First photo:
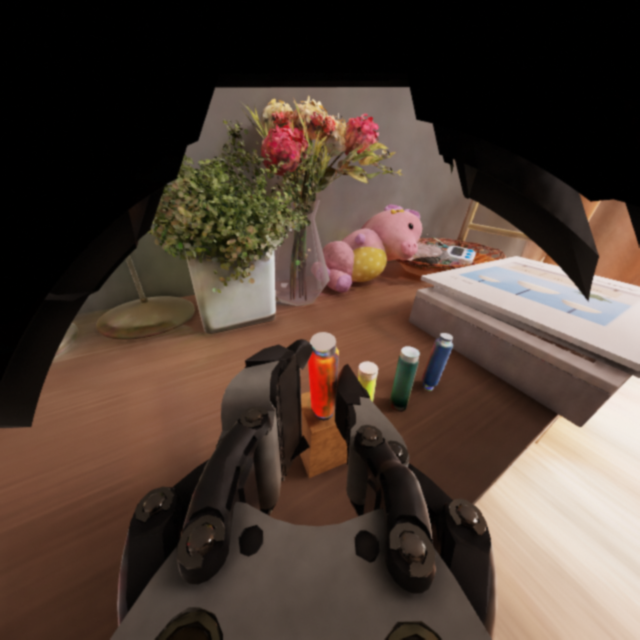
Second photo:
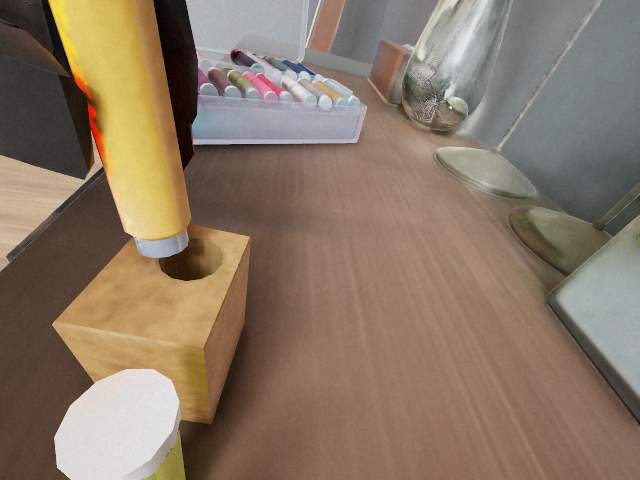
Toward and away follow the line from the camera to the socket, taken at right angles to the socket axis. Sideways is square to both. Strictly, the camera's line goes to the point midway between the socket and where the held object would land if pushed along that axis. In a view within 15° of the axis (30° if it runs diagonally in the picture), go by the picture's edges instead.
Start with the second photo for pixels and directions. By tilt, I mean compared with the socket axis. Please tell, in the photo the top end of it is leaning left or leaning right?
left
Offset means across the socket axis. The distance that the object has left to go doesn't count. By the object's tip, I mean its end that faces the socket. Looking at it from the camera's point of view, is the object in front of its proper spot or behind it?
behind
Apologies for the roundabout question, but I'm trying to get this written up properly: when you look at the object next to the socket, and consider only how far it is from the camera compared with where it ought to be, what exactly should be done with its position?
Move it closer to the camera
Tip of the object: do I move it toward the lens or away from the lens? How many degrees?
Away from the lens, 10°
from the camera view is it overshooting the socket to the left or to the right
to the left
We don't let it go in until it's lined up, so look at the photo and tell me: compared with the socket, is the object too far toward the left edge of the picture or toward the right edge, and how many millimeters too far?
Toward the left edge, 6.2 mm
